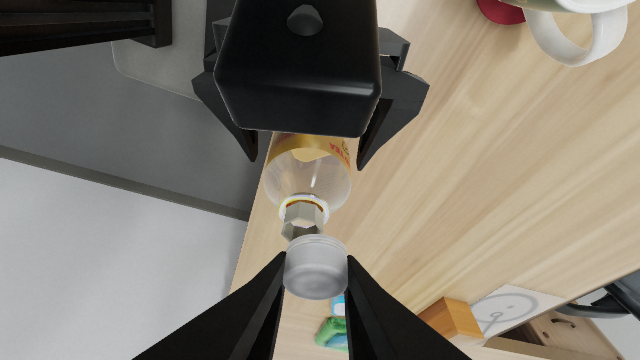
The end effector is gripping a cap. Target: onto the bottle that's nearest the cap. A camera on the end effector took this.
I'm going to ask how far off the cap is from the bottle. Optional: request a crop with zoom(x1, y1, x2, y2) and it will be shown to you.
zoom(260, 190, 400, 330)
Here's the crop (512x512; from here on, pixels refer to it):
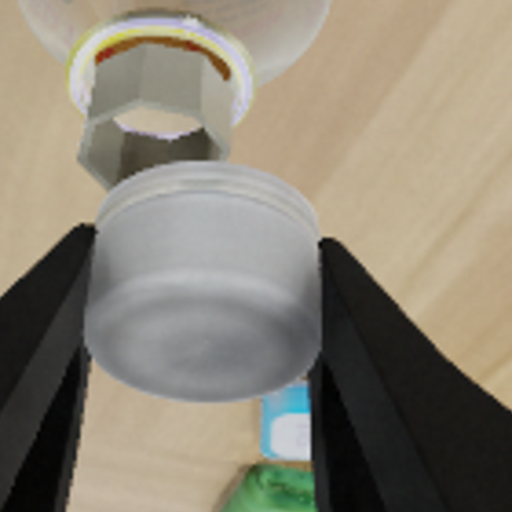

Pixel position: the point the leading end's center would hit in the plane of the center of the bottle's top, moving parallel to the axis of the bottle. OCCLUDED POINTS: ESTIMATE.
(211, 137)

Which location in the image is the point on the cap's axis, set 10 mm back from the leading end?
(204, 303)

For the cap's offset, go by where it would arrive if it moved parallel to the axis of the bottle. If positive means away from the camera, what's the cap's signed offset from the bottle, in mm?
-4.8 mm

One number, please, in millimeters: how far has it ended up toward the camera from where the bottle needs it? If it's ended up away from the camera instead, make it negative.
+4.8 mm

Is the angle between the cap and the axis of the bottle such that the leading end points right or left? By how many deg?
0 degrees

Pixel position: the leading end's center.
(207, 233)

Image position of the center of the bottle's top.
(153, 155)

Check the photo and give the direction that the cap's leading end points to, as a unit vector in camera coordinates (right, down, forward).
[0.03, -0.60, 0.80]

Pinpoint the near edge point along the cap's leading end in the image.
(215, 160)

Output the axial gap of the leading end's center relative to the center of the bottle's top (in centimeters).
1.68

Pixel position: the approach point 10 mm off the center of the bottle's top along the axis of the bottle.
(147, 209)
